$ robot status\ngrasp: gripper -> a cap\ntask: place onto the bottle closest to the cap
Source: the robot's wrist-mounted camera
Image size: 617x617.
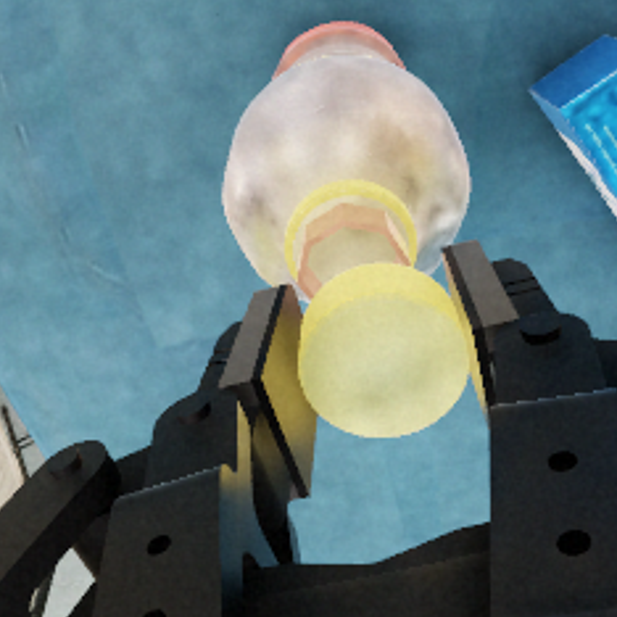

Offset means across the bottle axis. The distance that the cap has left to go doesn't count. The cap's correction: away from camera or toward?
Toward the camera.

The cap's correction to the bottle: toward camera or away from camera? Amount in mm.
Toward camera, 3.2 mm.

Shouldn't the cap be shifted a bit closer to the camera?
Yes

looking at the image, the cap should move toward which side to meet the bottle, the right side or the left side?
the left side

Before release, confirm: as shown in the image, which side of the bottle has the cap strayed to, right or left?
Right
